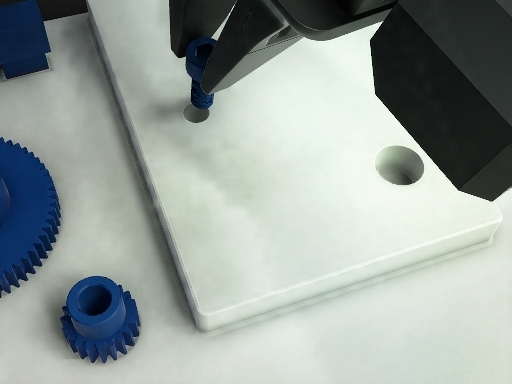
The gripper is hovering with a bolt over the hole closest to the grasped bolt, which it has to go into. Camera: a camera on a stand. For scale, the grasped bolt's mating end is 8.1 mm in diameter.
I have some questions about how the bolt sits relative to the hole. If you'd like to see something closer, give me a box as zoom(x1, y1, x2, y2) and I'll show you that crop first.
zoom(150, 40, 280, 170)
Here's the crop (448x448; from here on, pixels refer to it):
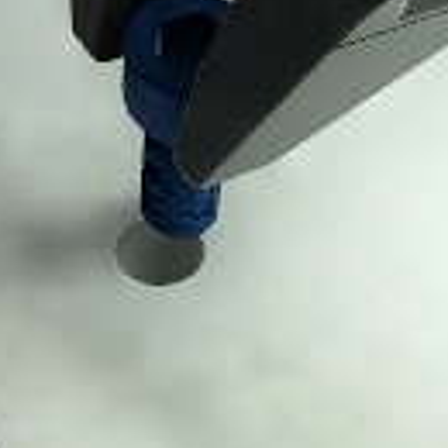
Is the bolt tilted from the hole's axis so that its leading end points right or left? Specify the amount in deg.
Left, 3 degrees
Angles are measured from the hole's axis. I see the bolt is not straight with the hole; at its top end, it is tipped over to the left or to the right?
It is tipped to the right.
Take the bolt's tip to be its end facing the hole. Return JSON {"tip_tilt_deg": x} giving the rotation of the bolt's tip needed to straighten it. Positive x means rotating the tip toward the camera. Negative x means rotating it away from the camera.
{"tip_tilt_deg": 10}
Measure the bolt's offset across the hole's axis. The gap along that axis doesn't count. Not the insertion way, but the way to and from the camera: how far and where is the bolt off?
3.6 mm too far from the camera
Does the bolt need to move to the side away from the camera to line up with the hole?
No
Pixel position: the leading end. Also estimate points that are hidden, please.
(179, 207)
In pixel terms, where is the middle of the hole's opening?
(159, 250)
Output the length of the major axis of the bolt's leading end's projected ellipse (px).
79 px
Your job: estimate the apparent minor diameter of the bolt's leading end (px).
67 px
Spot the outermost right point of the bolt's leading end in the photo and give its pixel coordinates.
(219, 207)
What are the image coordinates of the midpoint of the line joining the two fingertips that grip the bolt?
(180, 101)
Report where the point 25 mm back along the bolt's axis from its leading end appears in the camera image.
(191, 65)
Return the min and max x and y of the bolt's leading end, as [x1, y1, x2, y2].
[139, 173, 218, 241]
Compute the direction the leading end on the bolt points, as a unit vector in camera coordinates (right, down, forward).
[-0.11, 0.42, 0.90]
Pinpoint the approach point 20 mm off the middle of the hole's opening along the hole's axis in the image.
(155, 114)
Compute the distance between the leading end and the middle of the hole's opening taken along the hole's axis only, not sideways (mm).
2.5 mm
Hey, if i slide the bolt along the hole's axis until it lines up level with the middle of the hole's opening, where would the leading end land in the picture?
(179, 223)
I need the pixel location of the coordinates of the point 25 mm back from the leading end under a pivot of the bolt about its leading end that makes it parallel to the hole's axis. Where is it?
(174, 30)
